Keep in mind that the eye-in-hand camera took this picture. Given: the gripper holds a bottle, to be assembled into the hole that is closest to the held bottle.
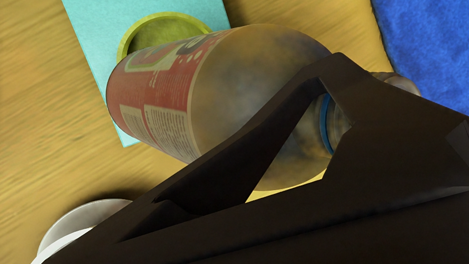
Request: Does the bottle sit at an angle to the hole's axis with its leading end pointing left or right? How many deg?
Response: Left, 18.9°
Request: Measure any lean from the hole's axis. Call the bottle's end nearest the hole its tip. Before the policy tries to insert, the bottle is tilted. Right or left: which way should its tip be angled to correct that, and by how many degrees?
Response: Right, 18.9 degrees
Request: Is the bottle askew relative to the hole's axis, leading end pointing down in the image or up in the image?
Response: Down
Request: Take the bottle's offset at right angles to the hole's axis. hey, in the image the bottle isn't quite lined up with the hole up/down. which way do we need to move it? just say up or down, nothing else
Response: up
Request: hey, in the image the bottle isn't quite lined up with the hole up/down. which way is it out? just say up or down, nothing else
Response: down
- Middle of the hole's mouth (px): (174, 62)
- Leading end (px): (160, 94)
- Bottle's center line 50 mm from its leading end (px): (188, 98)
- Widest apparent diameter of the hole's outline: 100 px
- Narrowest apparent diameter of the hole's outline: 92 px
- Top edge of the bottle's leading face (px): (156, 46)
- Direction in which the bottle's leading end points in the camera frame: [-0.67, -0.04, 0.74]
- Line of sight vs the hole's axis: 2.3°
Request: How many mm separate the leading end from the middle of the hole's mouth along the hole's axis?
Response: Hard to tell from nearly end-on: roughly 0 to 29 mm. A side view would help.
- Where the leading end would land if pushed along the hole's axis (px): (160, 90)
